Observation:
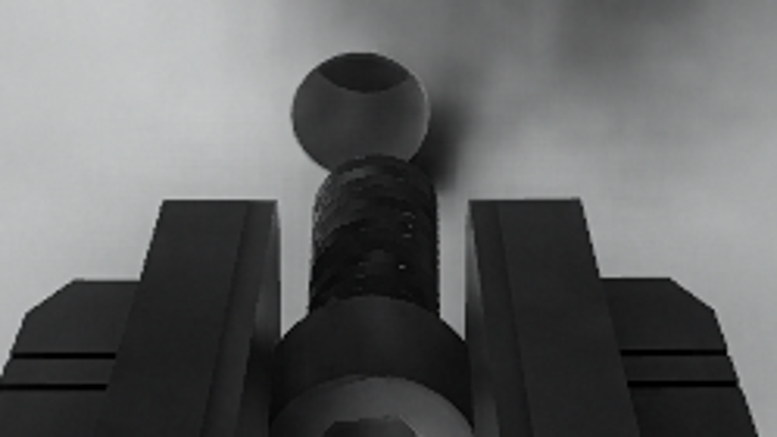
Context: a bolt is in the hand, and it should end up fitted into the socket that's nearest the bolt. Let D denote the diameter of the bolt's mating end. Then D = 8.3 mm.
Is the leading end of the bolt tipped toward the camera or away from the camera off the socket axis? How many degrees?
Toward, 4 deg

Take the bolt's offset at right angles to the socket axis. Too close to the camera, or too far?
Too far.

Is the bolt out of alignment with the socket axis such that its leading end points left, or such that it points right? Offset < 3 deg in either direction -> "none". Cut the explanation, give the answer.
none
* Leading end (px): [376, 204]
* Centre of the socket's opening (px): [360, 116]
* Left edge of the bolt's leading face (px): [313, 201]
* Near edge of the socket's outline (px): [364, 53]
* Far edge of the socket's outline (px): [356, 177]
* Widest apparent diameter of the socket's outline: 134 px
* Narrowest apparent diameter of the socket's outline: 122 px
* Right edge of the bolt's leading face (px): [438, 208]
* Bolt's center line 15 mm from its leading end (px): [373, 334]
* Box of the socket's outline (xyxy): [293, 53, 427, 176]
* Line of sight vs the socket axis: 25 deg
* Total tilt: 5 deg
